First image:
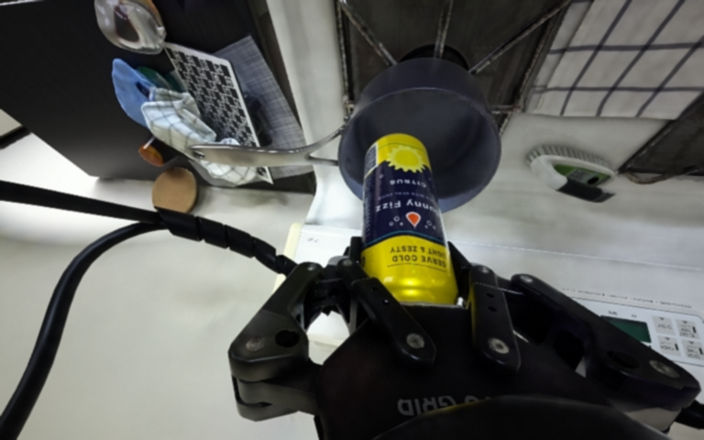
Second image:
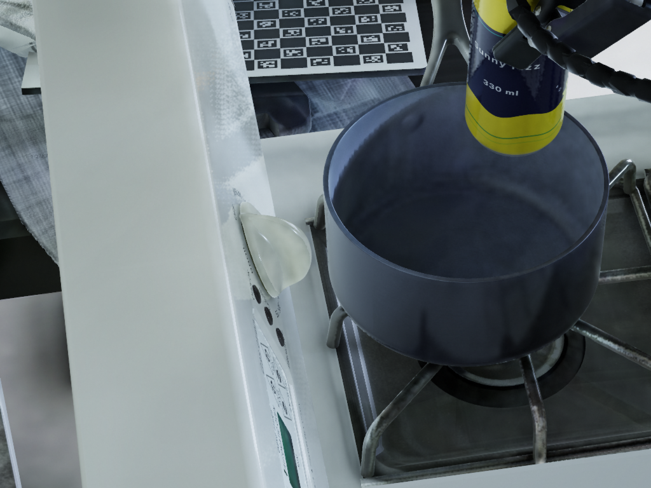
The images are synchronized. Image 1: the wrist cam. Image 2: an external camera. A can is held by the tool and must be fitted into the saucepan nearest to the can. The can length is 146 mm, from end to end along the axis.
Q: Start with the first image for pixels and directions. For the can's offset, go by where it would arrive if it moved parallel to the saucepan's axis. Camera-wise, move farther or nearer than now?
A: Farther

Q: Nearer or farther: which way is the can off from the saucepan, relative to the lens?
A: Nearer

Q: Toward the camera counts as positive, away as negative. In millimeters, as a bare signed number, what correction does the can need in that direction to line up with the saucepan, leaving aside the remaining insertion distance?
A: -31

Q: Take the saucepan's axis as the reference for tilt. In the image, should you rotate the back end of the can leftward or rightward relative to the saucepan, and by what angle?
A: Leftward, 7.7°

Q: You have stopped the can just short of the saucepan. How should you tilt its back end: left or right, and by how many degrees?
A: Left, 7.7°

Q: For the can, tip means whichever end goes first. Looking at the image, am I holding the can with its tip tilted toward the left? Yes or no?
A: Yes

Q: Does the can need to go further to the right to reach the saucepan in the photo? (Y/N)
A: Y

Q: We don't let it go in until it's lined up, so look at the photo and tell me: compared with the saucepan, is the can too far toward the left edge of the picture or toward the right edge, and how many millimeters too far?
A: Toward the left edge, 18 mm
